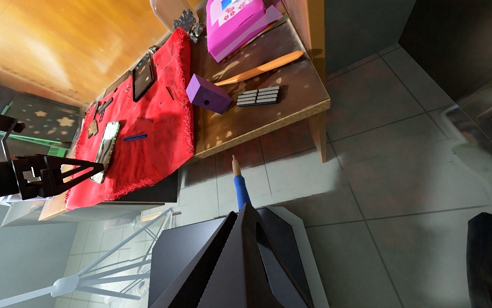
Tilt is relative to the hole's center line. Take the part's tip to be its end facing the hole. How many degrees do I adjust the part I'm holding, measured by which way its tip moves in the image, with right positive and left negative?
-9.9°

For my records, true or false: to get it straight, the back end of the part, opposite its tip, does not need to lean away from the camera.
False
